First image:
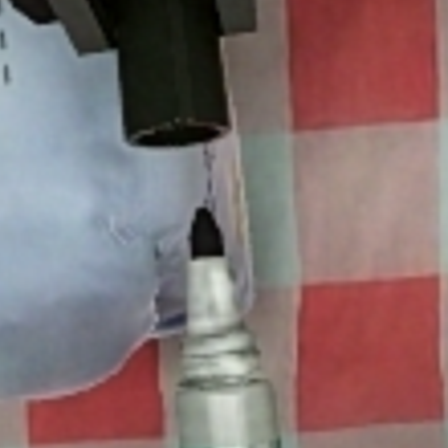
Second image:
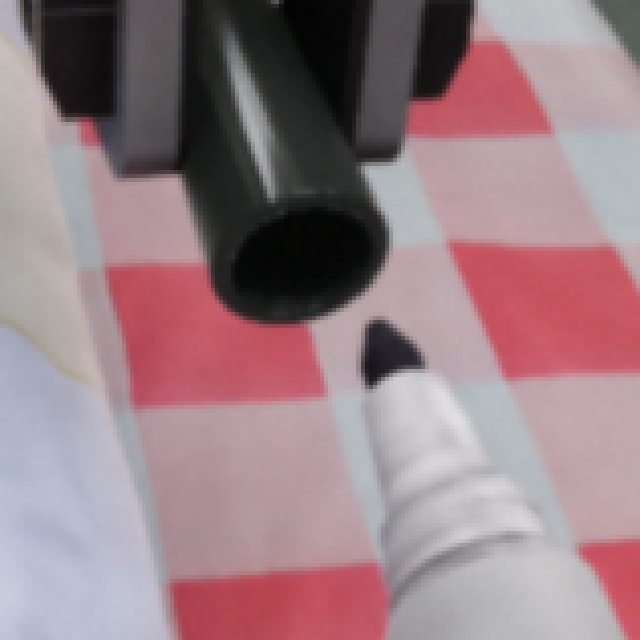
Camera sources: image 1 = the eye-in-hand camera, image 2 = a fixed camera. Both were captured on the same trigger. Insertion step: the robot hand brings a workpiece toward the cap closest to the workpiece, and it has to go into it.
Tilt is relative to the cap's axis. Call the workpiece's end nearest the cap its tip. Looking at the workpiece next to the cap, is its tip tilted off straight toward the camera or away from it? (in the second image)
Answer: Its tip is tilted off toward the camera.

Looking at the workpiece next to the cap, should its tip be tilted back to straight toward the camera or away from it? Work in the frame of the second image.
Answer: Its tip should be tilted back away from the camera.

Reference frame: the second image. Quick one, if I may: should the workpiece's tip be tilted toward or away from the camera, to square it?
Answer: Away

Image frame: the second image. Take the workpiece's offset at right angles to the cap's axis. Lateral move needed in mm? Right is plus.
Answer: -3.8 mm

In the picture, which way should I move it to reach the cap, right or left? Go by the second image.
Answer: left

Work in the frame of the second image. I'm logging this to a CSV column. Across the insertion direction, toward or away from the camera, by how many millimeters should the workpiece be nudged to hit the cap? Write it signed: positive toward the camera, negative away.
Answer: -1.9
